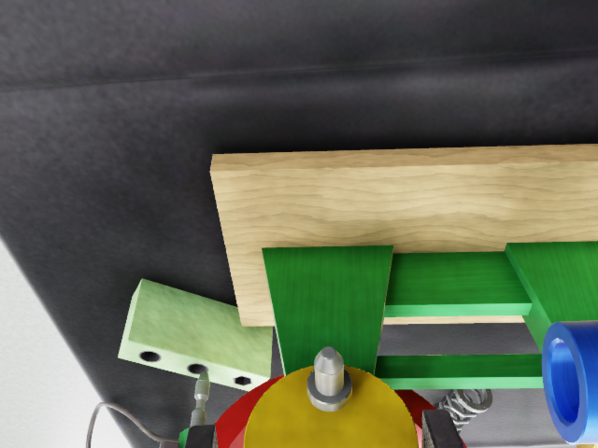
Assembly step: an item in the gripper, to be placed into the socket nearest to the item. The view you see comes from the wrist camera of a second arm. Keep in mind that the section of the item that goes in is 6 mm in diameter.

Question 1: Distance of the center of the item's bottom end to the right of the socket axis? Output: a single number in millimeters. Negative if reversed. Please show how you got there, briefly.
Leading end at (204, 372), socket at (197, 369)
Gap along the axis ≈ 1.8 mm
Pushed straight in, it lands at (205, 369)
Its miss has a component of 7.5 px to the right
Scale that way ≈ 2.29 px/mm
Offset = 7.5 / 2.29 = 3.3 mm
Final answer: 3.3
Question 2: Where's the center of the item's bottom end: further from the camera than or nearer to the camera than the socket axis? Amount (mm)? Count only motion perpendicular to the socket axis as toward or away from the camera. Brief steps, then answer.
Leading end at (204, 372), socket at (197, 369)
Gap along the axis ≈ 1.8 mm
Pushed straight in, it lands at (205, 369)
Its miss has a component of 0.8 px nearer to the camera
Scale that way ≈ 1.15 px/mm
Offset = 0.8 / 1.15 = 0.7 mm
Final answer: 0.7 mm nearer
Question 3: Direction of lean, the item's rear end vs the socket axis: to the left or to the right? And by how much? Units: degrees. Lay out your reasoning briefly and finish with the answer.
Leading end at (204, 372)
20 mm back along its center line: (199, 415)
If it were straight, that would be at (199, 415)
The difference has a component of 0.0 px to the right
At about 2.41 px/mm, that's 0.0 / 2.41 = 0.0 mm
Its rear end leans asin(0.0 / 20) = 0° that way
Final answer: 0°
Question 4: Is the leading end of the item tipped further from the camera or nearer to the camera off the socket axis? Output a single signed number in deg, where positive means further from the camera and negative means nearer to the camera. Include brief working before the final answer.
If it were straight, the item would be seen about 61° from end-on
It's seen about 61° from end-on
Its rear end leans 61 - 61 = 0°
Final answer: 0
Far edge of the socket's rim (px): (196, 373)
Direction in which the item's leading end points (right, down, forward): [0.02, -0.74, 0.67]
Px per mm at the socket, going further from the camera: 1.1
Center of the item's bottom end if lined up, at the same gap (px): (196, 372)
